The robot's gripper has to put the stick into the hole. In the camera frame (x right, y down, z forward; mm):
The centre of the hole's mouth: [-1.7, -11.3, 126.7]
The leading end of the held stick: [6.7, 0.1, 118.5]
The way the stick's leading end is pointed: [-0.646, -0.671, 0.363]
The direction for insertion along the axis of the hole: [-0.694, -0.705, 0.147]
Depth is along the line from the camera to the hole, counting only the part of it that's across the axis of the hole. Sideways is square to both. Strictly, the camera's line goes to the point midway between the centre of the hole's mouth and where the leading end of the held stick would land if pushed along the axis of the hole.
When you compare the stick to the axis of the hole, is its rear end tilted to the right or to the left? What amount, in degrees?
0°

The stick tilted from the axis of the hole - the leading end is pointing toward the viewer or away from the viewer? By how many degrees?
13° away

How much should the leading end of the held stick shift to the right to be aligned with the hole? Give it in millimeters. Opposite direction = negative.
+2

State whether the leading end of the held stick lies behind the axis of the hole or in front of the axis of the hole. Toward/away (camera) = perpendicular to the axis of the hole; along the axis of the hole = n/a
in front
